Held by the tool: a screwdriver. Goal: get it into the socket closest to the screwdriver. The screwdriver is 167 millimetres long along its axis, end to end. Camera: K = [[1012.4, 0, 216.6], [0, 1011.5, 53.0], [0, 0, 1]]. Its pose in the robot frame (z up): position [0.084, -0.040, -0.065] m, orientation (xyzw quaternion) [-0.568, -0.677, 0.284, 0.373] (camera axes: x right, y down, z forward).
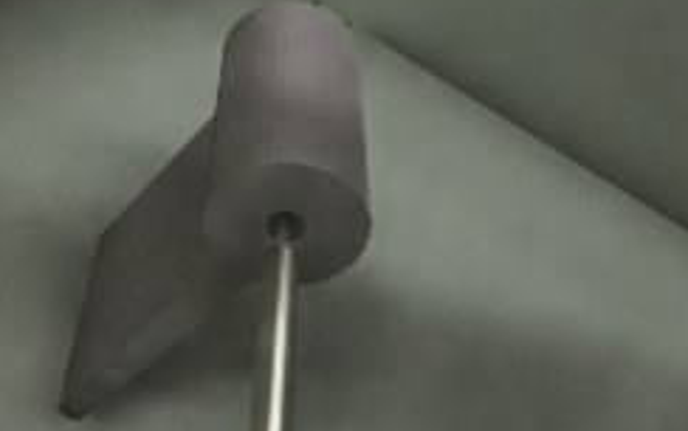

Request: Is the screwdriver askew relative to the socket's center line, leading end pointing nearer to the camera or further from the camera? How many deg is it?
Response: 1° nearer
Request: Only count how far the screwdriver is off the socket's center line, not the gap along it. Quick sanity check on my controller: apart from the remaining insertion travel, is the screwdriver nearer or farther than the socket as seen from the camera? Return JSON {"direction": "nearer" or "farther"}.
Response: {"direction": "farther"}
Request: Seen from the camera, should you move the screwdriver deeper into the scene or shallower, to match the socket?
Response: Shallower
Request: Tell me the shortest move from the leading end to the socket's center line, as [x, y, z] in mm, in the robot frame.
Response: [0.0, -0.1, 2.0]
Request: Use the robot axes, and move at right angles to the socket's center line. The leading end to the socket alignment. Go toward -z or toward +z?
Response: +z
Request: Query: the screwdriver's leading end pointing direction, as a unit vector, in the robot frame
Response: [-1.00, 0.02, 0.02]
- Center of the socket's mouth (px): (285, 227)
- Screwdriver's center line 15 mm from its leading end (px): (277, 345)
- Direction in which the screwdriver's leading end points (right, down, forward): [0.10, -0.57, 0.82]
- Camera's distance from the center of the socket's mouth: 13.5 cm
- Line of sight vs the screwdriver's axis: 46°
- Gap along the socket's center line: 2.8 mm
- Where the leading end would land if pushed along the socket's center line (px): (283, 238)
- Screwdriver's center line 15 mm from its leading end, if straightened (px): (279, 345)
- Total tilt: 1°
